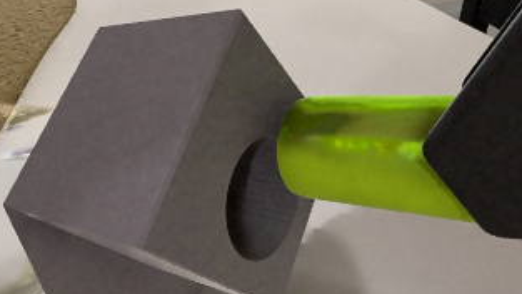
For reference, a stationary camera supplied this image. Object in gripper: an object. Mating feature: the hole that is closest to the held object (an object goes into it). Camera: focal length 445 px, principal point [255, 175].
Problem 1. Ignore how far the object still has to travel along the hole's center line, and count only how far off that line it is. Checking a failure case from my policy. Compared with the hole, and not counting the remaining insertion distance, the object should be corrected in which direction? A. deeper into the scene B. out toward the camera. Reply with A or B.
B

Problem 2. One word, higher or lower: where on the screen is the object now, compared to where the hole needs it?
higher

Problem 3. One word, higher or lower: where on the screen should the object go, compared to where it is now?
lower
